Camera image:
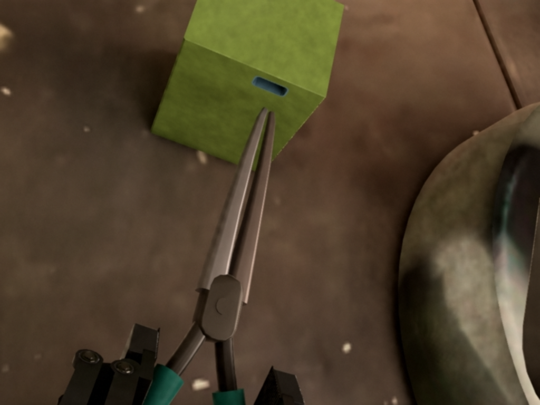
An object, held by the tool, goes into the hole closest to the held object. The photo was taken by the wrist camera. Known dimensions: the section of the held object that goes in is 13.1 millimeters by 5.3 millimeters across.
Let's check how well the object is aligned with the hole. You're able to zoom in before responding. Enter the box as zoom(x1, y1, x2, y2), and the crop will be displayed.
zoom(180, 50, 330, 200)
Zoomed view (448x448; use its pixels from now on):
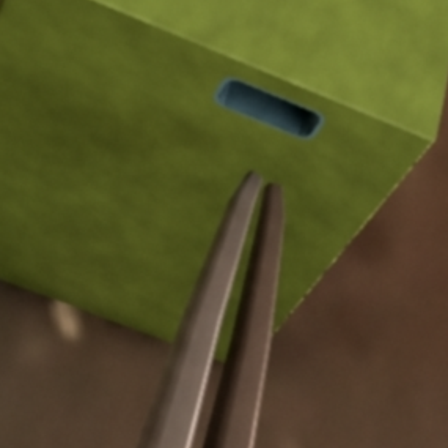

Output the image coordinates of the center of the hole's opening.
(269, 108)

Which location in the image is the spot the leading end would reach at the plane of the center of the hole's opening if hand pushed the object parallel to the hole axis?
(272, 145)

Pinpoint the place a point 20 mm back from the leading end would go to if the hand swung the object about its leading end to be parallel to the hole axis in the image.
(233, 300)

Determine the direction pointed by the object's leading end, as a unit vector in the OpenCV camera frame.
[0.20, -0.89, 0.42]

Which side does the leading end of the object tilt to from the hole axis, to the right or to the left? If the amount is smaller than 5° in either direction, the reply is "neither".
neither

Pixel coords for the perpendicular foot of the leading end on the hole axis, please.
(259, 145)

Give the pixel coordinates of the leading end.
(263, 181)

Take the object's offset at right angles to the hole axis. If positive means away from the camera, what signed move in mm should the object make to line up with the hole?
-7.8 mm

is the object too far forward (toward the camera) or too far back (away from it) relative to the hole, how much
too far back, 7.8 mm

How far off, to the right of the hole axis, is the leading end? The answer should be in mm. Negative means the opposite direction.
1.8

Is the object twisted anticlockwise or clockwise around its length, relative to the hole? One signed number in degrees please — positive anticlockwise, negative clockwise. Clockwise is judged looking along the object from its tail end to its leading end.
-9

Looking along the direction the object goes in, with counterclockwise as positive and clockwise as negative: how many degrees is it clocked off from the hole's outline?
-9°

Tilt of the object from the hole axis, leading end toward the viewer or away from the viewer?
toward

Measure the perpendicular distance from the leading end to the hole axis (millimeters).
8.0 mm
